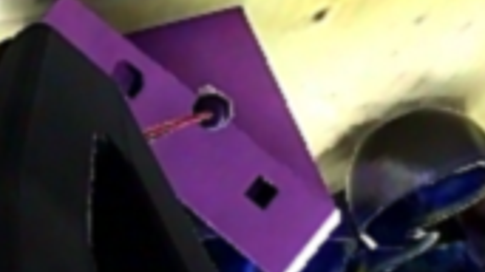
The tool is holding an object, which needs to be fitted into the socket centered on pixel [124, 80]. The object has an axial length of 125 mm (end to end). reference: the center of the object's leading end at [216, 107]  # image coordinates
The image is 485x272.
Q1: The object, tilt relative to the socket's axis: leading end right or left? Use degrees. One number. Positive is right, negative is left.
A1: 5
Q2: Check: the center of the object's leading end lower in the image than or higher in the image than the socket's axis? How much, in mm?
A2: 9 mm lower
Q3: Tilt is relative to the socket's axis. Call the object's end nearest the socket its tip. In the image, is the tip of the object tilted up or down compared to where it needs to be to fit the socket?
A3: up
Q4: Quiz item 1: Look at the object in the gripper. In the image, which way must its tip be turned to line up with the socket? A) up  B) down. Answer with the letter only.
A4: B
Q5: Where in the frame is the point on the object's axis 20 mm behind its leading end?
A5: [182, 117]
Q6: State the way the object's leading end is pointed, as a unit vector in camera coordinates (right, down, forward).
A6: [0.28, -0.05, 0.96]
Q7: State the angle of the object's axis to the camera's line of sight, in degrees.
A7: 15
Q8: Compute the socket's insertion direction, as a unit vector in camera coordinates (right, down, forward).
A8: [0.20, 0.19, 0.96]
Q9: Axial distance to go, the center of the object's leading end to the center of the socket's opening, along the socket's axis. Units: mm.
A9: 15 mm
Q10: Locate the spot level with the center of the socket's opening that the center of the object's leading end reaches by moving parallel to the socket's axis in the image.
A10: [228, 122]
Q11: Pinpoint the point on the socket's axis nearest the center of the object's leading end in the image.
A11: [102, 62]
